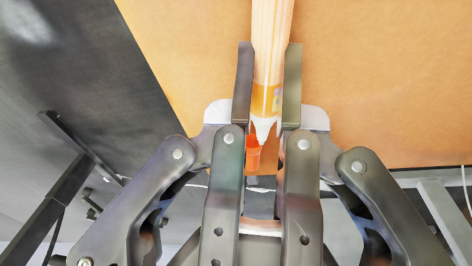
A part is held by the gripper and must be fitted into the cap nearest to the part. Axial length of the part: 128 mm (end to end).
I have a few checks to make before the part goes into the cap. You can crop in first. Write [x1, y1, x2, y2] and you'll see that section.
[220, 80, 320, 180]
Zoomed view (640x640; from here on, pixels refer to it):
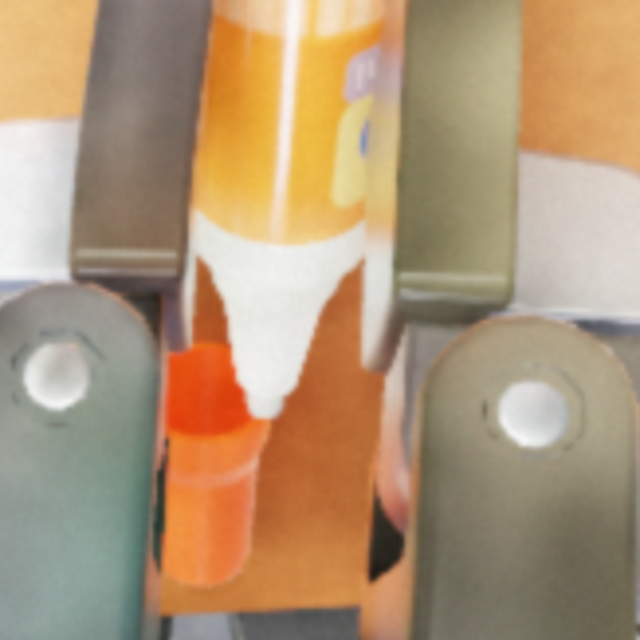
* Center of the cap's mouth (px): [204, 391]
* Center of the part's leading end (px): [264, 410]
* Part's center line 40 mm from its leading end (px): [291, 75]
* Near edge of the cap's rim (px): [201, 436]
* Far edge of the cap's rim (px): [206, 348]
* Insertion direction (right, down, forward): [0.04, 0.71, 0.70]
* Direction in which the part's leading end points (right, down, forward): [0.03, 0.70, 0.71]
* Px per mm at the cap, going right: 9.4
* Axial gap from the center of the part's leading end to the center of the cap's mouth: 4.1 mm
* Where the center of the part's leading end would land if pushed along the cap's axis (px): [262, 437]
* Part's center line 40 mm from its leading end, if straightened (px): [286, 71]
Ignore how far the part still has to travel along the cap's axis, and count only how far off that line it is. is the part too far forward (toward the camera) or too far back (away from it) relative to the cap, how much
too far forward, 6.1 mm
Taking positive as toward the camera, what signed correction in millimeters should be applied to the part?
-6.1 mm
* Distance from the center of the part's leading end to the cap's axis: 8.7 mm
